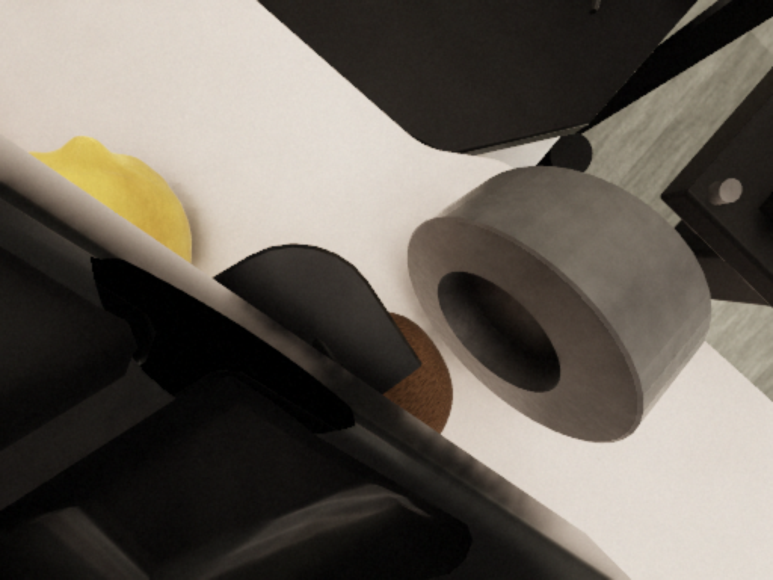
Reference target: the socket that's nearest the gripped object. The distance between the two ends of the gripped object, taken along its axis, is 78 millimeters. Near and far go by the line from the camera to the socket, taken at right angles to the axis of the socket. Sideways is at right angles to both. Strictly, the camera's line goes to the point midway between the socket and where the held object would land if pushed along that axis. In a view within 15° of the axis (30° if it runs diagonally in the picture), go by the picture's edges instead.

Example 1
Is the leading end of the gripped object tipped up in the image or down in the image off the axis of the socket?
down
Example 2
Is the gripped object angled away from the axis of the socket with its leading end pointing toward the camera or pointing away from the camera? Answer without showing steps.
toward
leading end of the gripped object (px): [434, 348]
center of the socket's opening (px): [488, 332]
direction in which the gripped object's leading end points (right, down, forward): [0.85, -0.51, 0.15]
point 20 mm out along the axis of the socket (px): [449, 367]
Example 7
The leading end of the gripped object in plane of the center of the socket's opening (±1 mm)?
no
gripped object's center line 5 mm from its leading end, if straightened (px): [423, 356]
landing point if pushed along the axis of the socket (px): [470, 317]
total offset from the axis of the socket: 8.5 mm
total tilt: 9°
